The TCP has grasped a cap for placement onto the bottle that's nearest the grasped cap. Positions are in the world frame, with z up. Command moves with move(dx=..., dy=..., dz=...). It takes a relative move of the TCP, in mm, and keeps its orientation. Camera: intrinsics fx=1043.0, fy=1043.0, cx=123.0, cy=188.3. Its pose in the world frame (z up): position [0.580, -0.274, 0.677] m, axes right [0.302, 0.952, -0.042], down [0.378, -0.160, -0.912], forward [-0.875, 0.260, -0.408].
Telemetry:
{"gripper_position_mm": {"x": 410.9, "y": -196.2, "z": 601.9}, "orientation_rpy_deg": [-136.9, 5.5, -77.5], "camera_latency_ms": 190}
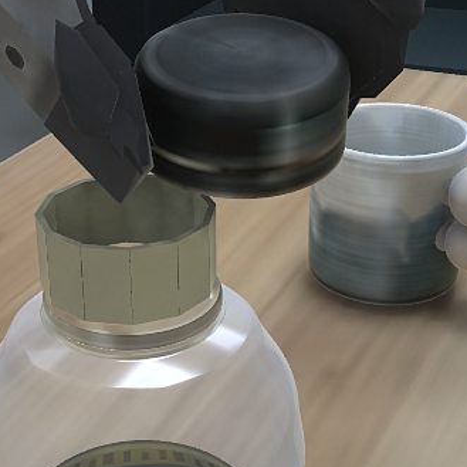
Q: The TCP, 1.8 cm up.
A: move(dx=0.0, dy=0.0, dz=18.0)
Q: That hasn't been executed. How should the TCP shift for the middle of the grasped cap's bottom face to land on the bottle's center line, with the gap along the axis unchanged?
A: move(dx=-0.6, dy=-23.7, dz=0.0)
